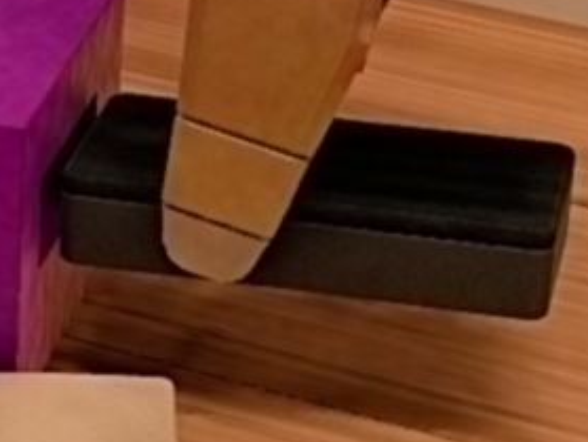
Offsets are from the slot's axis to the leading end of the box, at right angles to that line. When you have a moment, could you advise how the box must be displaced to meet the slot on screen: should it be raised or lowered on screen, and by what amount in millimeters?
Lowered, 1.8 mm
